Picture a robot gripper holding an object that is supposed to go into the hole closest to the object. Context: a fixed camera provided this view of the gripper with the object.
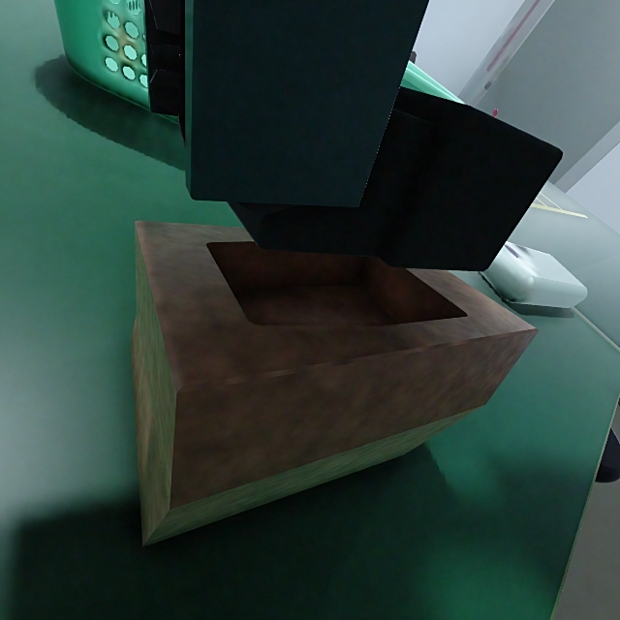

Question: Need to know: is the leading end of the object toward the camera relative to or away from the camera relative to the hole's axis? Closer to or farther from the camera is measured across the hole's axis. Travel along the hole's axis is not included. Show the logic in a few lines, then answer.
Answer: Leading end at (346, 222), hole at (334, 275)
Gap along the axis ≈ 16.4 mm
Pushed straight in, it lands at (328, 279)
Its miss has a component of 5.2 px toward the camera
Scale that way ≈ 1.46 px/mm
Offset = 5.2 / 1.46 = 3.6 mm
Answer: toward
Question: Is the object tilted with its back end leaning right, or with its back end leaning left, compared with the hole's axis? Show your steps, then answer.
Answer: Leading end at (346, 222)
10 mm back along its center line: (361, 183)
If it were straight, that would be at (358, 182)
The difference has a component of 2.9 px right
At about 4.22 px/mm, that's 2.9 / 4.22 = 0.7 mm
Its back end leans asin(0.7 / 10) = 4° that way, so its leading end points left
Answer: right
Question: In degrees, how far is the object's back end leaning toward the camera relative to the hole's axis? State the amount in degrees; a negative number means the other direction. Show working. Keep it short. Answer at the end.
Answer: Leading end at (346, 222)
10 mm back along its center line: (361, 183)
If it were straight, that would be at (358, 182)
The difference has a component of 0.2 px toward the camera
At about 0.67 px/mm, that's 0.2 / 0.67 = 0.3 mm
Its back end leans asin(0.3 / 10) = 2° that way, so its leading end points away from the camera
Answer: 2
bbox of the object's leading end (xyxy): [210, 177, 483, 273]
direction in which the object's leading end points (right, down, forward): [-0.30, 0.79, 0.53]
